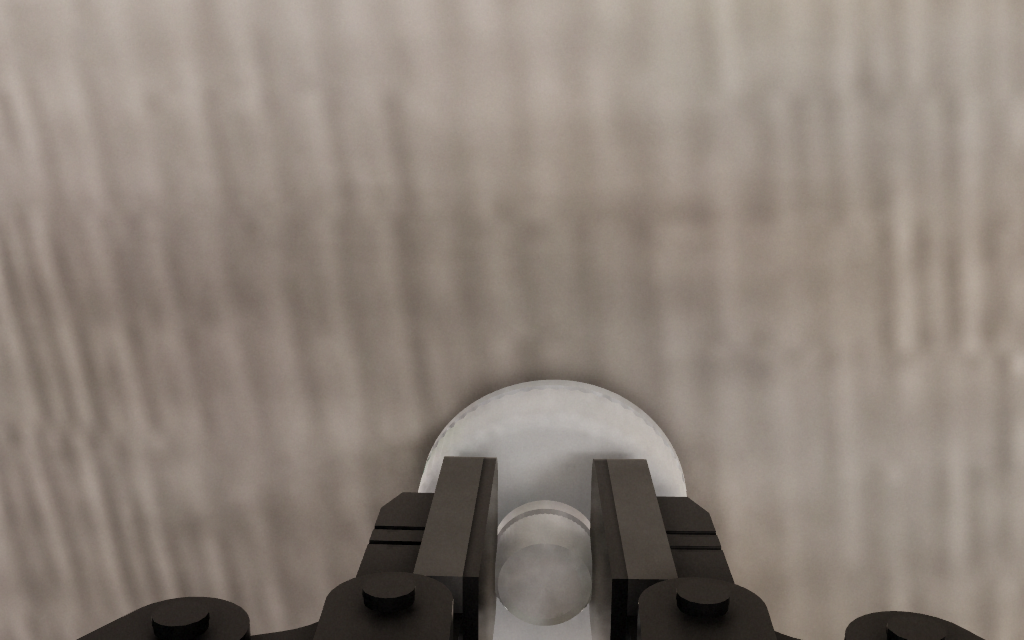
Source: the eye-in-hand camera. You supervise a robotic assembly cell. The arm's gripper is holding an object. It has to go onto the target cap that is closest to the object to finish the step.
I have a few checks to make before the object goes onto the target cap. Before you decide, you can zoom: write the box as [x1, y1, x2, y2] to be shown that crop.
[300, 60, 880, 640]
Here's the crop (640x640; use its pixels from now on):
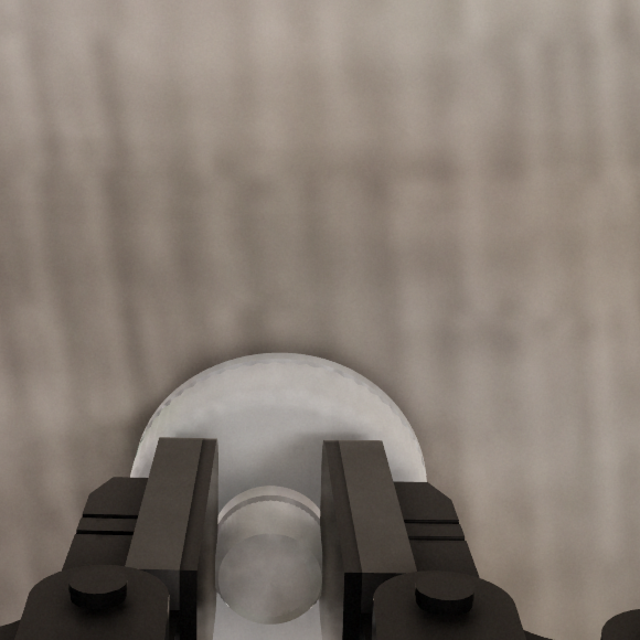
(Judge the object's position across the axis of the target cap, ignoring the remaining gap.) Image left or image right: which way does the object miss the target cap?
Image left
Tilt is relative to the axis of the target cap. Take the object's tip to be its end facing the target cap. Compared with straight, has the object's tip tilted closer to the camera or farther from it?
Farther from the camera.
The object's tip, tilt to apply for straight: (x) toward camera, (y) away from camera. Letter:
x
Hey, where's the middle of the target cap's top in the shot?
(276, 533)
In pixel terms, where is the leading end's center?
(270, 537)
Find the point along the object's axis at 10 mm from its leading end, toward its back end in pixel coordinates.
(269, 578)
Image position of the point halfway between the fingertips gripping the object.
(269, 542)
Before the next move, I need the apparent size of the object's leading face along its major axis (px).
116 px
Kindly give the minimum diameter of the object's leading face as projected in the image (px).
101 px
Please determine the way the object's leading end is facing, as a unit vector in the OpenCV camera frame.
[0.04, -0.30, 0.95]
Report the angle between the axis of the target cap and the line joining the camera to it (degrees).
29.3°
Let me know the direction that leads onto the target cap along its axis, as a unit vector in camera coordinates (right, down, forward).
[0.05, -0.32, 0.94]
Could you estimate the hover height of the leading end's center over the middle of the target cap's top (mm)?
1.2 mm
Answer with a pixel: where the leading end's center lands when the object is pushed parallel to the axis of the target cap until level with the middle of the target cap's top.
(270, 532)
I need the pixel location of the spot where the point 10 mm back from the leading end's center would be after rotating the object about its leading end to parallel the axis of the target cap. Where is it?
(268, 580)
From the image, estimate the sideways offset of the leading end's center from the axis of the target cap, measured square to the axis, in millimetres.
0.6 mm
